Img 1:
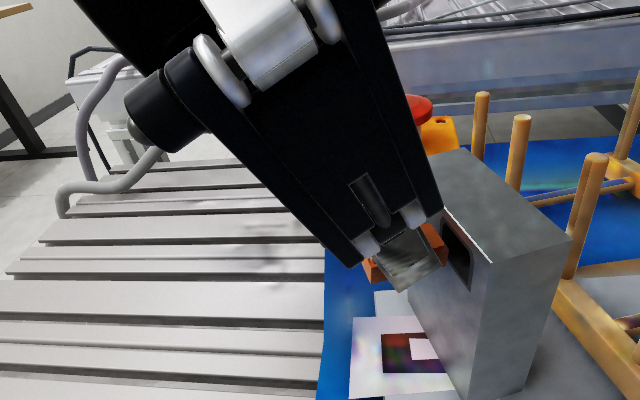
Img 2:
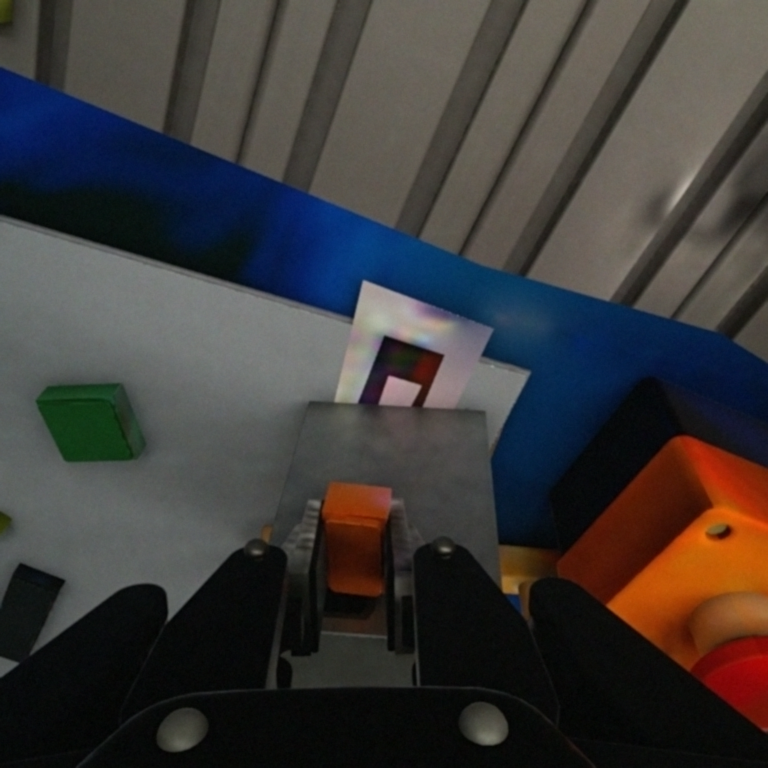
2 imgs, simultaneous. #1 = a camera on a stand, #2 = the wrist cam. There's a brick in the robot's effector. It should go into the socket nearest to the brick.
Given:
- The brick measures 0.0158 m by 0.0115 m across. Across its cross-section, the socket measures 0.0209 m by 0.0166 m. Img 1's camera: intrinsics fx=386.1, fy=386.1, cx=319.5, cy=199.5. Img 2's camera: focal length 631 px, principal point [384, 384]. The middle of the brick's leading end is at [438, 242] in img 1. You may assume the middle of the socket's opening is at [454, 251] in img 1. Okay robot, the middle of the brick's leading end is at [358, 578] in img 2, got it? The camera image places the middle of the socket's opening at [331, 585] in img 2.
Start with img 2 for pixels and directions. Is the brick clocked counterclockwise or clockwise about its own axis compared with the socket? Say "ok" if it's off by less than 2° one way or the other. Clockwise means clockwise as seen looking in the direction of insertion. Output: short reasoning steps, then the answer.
Across its leading end, its midline runs from [330, 575] to [387, 582]
Matched to the socket, that would run from [330, 576] to [387, 580]
So it's rolled about 3° clockwise
Answer: clockwise
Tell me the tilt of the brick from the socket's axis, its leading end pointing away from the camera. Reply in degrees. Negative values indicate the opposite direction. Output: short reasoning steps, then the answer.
Leading end at [358, 578]
30 mm back along its center line: [356, 506]
If it were straight, that would be at [357, 500]
The difference has a component of 6.0 px closer to the camera
At about 2.93 px/mm, that's 6.0 / 2.93 = 2.0 mm
Its tail end leans asin(2.0 / 30) = 4° that way, so its leading end points farther from the camera
Answer: 4
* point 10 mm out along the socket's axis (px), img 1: [431, 258]
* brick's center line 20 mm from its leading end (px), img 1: [392, 253]
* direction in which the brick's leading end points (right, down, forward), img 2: [-0.01, 0.78, 0.62]
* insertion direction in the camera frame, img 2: [-0.01, 0.82, 0.57]
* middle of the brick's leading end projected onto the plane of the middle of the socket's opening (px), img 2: [358, 585]
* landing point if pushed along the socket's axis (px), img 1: [445, 240]
